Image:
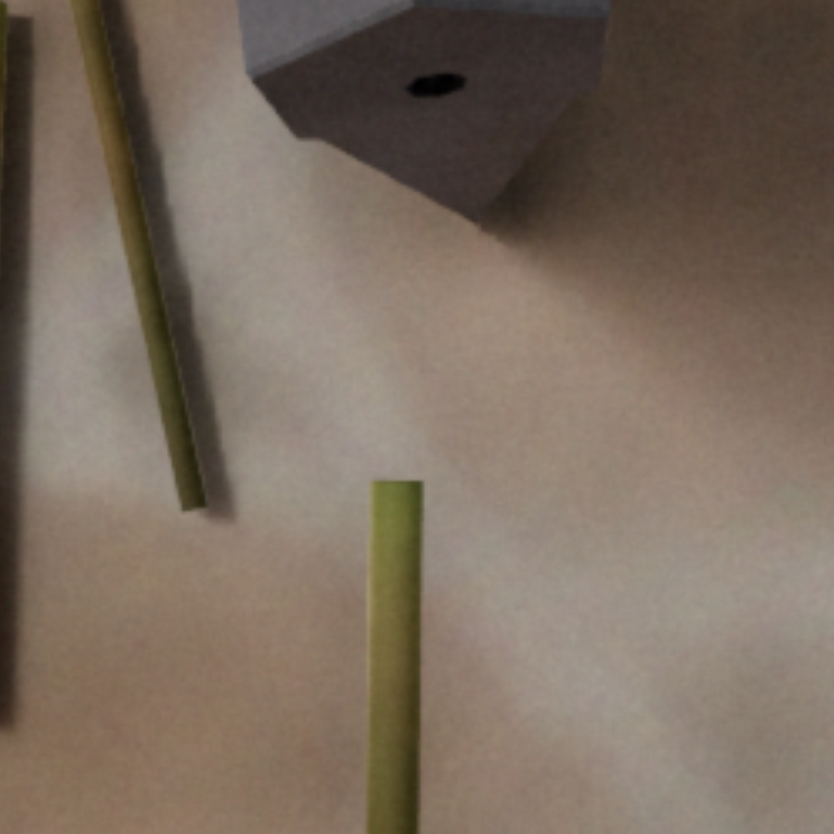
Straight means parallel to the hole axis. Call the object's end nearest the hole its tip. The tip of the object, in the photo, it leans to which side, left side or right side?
right
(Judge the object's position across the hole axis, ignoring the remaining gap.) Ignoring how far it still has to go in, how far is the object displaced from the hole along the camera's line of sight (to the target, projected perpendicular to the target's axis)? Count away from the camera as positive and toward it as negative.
-5.0 mm
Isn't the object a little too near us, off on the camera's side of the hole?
Yes
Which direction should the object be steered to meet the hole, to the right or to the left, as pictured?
It should be steered to the right.
